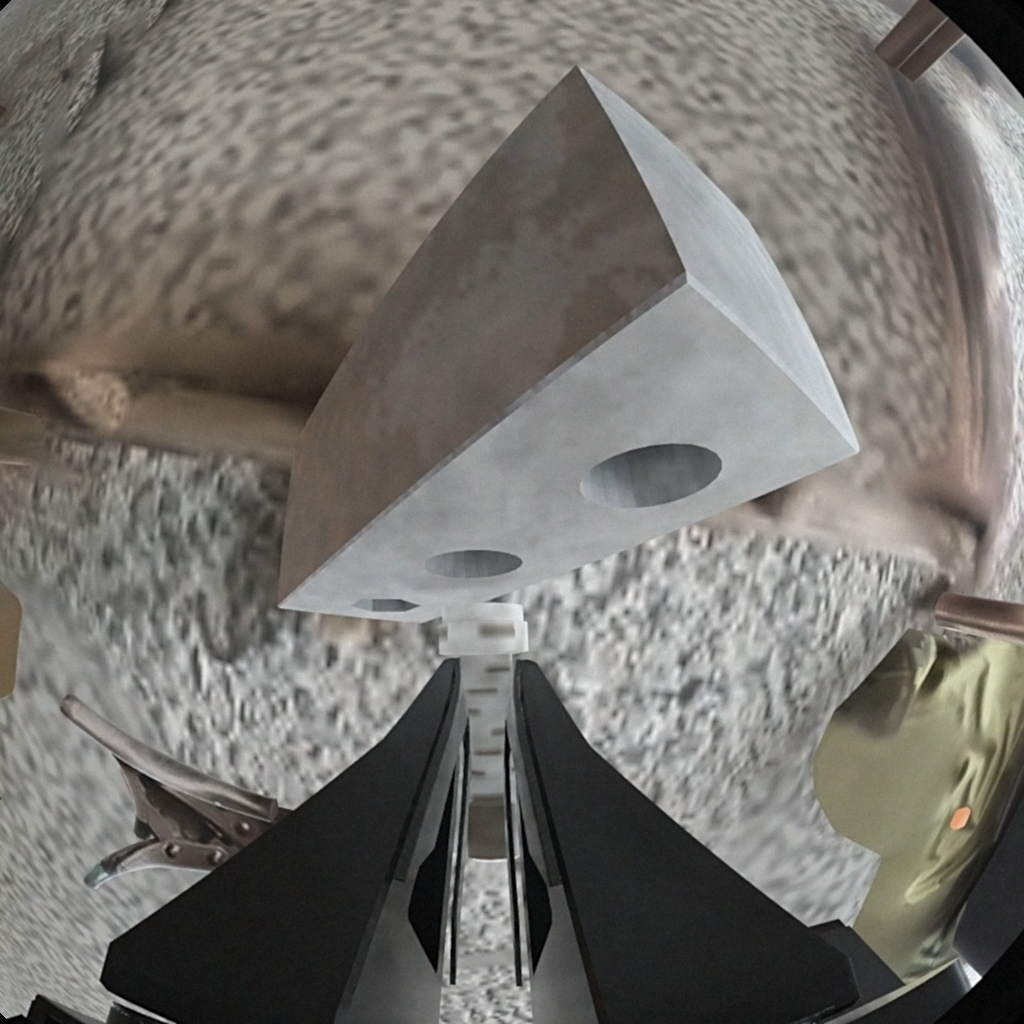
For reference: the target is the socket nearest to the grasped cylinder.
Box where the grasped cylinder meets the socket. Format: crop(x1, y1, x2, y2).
crop(210, 460, 660, 910)
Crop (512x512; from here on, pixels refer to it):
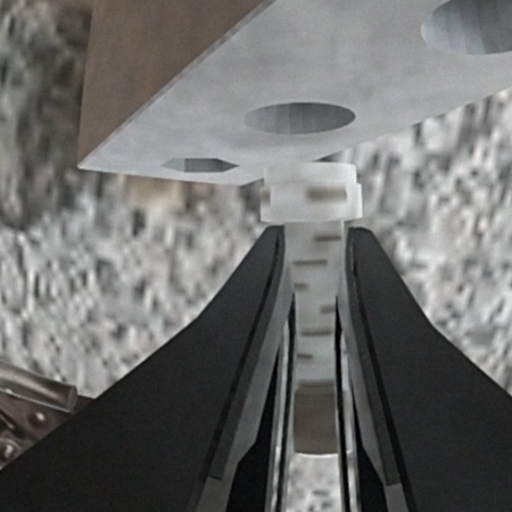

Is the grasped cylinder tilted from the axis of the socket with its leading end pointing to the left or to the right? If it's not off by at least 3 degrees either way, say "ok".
ok

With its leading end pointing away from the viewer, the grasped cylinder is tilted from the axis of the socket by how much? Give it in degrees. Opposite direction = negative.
-4

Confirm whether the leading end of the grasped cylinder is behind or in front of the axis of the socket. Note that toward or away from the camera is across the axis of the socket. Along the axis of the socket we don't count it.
Behind

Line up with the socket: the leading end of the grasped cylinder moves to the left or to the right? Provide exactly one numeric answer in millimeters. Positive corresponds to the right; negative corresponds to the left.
-2

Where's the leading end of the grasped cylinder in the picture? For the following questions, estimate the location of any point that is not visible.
(309, 165)

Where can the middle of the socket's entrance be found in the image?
(299, 119)

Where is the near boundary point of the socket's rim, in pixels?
(297, 102)

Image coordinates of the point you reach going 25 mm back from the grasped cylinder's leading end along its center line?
(315, 299)

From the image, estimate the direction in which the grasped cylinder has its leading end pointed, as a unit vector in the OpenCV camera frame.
[-0.05, -0.95, 0.31]

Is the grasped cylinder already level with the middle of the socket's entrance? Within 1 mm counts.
No

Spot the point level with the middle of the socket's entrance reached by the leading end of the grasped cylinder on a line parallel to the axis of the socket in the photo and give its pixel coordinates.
(307, 129)

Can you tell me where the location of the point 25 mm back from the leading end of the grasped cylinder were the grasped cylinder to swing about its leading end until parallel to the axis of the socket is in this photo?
(316, 300)

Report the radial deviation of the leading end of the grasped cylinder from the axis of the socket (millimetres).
7
